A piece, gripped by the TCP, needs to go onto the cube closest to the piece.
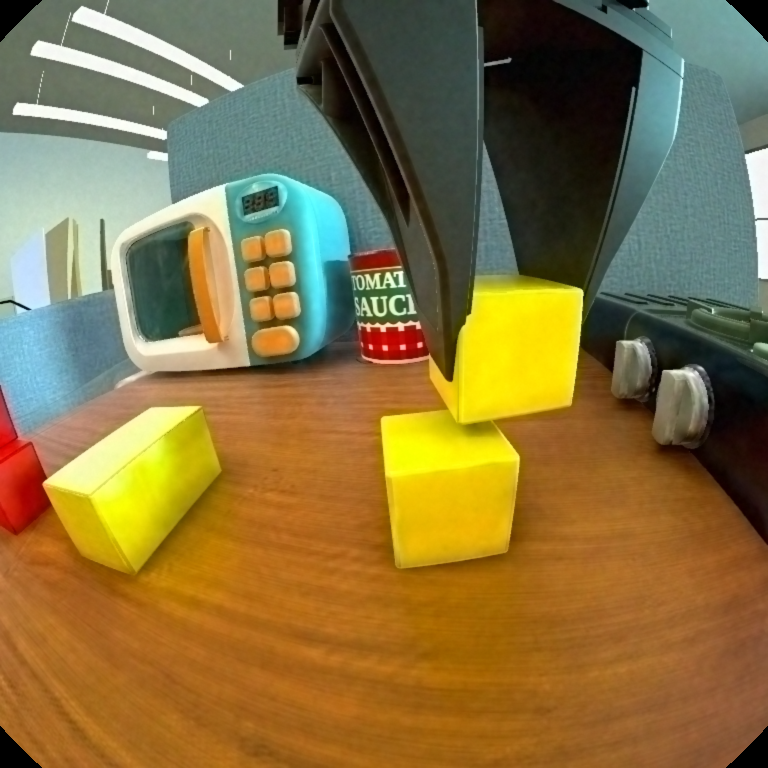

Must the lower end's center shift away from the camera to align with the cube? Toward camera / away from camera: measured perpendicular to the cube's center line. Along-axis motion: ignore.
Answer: No
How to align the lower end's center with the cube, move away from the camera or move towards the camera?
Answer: Towards
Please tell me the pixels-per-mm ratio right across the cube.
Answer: 4.2
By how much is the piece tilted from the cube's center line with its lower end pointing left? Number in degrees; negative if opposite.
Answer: 2
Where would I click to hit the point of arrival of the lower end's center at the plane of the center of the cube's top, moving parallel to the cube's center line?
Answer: [495, 410]
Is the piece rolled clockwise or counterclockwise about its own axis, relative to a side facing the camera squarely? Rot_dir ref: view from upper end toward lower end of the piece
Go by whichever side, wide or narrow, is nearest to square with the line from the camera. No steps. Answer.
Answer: Counterclockwise
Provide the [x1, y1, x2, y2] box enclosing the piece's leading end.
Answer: [427, 367, 572, 427]
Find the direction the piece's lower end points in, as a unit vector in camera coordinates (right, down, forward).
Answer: [0.08, 0.92, 0.39]
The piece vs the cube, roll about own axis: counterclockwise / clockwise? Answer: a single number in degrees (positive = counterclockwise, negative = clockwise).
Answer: 4
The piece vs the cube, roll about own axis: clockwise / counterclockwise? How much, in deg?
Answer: 4° counterclockwise
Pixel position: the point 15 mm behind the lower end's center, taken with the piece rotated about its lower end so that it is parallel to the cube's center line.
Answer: [496, 336]
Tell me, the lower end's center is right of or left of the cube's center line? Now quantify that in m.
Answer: 0.0136 m right
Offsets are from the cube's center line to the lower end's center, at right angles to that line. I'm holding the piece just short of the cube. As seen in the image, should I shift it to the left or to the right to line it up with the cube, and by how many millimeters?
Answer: To the left, 13.6 mm
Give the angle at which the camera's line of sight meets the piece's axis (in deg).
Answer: 65
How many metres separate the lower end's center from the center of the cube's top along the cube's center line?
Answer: 0.0053 m
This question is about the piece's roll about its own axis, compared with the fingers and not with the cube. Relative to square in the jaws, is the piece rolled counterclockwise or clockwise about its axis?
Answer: Clockwise
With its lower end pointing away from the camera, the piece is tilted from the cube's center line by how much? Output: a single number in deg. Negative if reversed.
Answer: 4
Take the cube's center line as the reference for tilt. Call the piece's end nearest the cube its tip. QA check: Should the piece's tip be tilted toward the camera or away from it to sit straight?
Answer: The tip should be tilted 4° toward the camera.
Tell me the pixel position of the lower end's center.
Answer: [496, 392]
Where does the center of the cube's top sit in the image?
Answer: [442, 433]
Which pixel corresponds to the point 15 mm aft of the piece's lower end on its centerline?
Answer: [498, 337]
